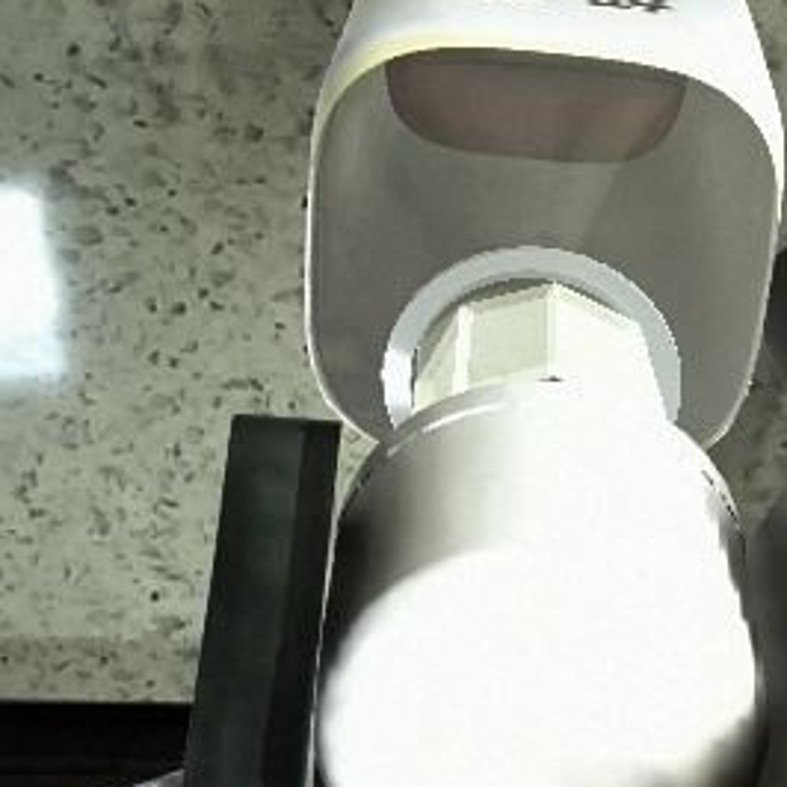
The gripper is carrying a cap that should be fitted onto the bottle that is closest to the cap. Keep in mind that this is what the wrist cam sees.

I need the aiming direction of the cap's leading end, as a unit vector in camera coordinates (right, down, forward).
[0.01, -0.48, 0.88]
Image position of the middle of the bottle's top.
(541, 484)
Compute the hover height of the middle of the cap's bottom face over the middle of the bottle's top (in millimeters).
35 mm
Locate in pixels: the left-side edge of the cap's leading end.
(333, 558)
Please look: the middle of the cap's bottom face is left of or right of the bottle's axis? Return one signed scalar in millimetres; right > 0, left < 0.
0
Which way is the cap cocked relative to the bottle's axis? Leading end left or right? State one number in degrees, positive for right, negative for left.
0
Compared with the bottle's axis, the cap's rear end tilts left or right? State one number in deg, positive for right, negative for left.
0
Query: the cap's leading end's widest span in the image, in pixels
406 px
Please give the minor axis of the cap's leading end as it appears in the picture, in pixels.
341 px
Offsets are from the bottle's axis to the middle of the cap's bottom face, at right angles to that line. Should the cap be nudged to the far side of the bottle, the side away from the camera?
Yes
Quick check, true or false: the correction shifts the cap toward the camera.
False
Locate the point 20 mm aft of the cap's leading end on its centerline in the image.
(541, 722)
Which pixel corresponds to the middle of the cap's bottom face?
(540, 556)
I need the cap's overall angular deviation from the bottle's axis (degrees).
1°
